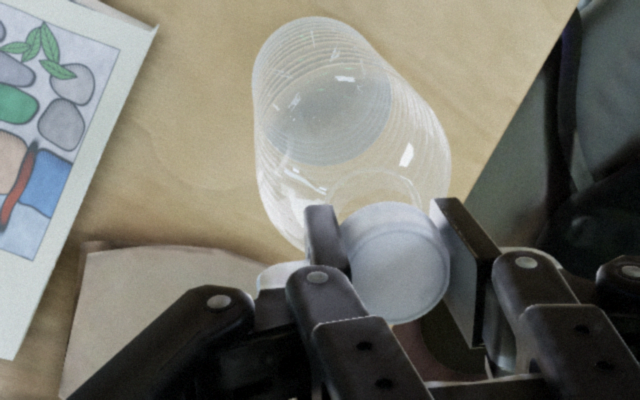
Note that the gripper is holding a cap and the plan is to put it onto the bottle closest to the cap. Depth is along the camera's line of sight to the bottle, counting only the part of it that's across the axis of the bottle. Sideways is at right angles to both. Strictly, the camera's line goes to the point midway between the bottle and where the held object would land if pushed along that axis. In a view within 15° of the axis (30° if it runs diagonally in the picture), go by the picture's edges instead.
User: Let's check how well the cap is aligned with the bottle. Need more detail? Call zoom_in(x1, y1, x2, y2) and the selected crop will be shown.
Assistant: zoom_in(270, 80, 520, 330)
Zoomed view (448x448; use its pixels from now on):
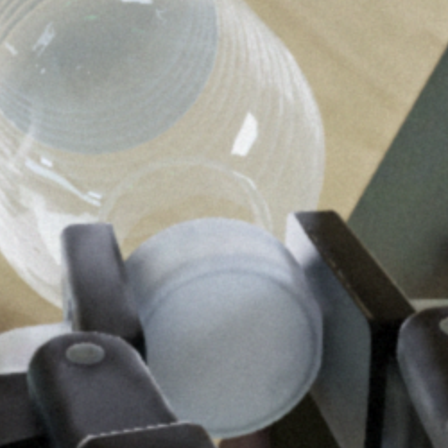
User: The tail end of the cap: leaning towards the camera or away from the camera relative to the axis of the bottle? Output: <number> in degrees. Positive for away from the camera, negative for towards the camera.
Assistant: 0
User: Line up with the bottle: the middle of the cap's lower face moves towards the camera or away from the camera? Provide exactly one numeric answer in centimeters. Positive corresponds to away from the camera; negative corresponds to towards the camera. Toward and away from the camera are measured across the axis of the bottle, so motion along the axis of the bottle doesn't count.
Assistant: -0.22
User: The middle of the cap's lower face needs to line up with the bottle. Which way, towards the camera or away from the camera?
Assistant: towards
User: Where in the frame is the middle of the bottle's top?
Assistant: [184, 245]
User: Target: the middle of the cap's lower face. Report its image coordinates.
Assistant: [206, 312]
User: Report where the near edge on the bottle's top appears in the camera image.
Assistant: [150, 165]
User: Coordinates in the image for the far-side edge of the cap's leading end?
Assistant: [241, 393]
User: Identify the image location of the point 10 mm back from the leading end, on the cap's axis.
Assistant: [221, 346]
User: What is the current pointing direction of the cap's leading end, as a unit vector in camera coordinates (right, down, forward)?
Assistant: [-0.10, -0.37, 0.92]
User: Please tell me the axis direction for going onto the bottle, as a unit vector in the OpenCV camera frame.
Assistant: [-0.10, -0.37, 0.92]
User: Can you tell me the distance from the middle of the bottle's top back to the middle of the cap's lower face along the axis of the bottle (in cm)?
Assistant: 1.79
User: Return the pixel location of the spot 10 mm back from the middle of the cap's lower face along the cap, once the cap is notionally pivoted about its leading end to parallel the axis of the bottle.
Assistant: [221, 346]
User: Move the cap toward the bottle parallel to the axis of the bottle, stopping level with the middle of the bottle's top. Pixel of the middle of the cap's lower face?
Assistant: [184, 259]
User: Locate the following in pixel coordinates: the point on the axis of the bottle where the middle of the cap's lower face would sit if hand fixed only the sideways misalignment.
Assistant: [206, 297]
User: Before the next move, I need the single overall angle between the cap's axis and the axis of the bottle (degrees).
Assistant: 0
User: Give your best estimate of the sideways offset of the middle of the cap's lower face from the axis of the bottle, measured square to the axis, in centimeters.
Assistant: 0.23
